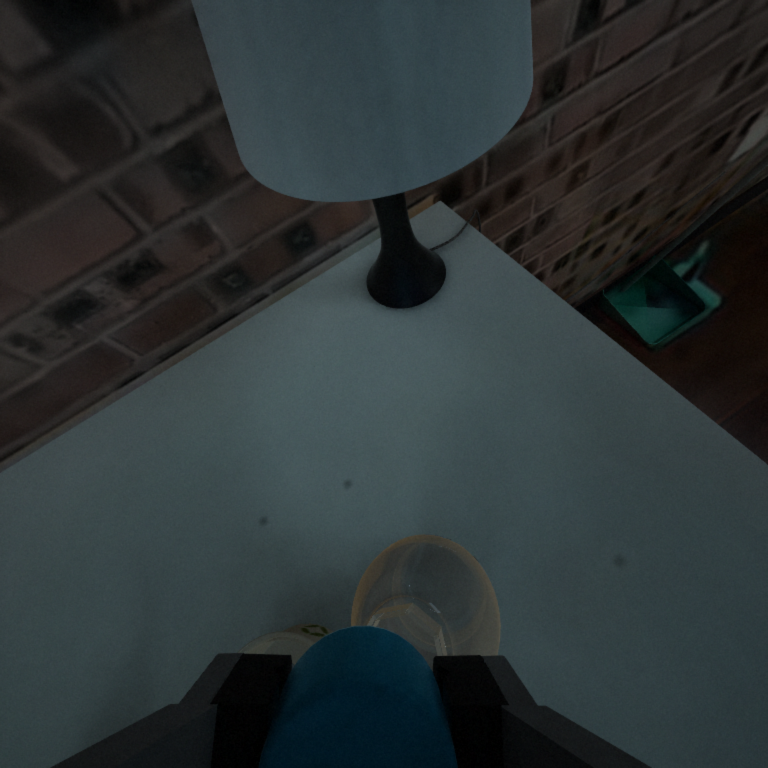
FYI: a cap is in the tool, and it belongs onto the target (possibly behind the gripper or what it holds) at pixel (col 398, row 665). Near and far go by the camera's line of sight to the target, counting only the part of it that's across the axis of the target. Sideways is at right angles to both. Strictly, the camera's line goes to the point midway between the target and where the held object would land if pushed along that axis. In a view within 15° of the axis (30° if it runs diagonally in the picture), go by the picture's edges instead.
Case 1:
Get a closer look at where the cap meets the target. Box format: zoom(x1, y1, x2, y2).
zoom(270, 488, 550, 768)
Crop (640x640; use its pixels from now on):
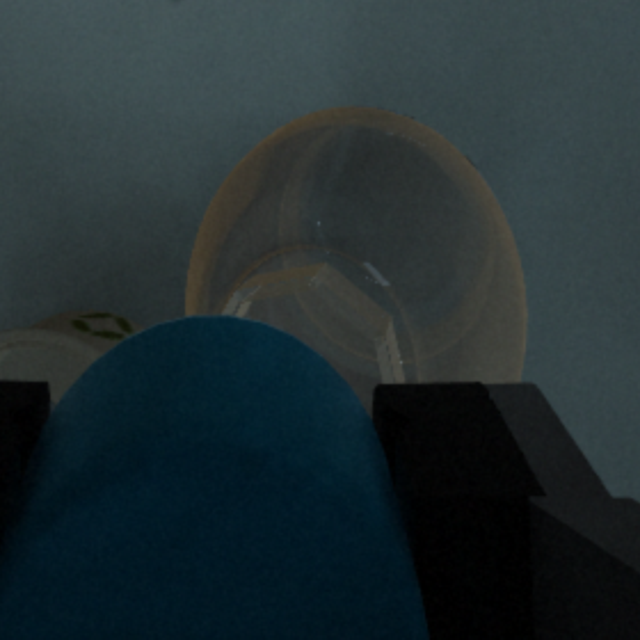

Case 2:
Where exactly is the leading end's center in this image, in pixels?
(207, 504)

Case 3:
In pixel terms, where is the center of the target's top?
(293, 406)

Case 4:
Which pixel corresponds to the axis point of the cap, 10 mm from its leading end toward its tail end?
(203, 620)

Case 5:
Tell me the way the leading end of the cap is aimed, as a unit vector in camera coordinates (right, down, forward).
[-0.04, 0.12, 0.99]

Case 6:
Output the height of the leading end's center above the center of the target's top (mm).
26.4 mm

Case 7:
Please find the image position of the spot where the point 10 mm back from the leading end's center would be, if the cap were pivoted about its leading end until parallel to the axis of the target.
(171, 563)

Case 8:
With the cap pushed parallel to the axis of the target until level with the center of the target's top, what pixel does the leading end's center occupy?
(268, 405)

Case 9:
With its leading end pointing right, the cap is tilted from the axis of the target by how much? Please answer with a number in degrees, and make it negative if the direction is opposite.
-22

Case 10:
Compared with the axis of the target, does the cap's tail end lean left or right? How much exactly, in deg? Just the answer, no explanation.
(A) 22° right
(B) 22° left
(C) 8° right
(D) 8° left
A

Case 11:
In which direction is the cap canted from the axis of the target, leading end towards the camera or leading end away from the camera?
Towards

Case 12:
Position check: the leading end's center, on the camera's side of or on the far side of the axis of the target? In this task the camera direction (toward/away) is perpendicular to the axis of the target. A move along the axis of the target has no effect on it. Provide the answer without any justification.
Far side

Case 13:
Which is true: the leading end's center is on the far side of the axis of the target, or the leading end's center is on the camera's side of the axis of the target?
Far side
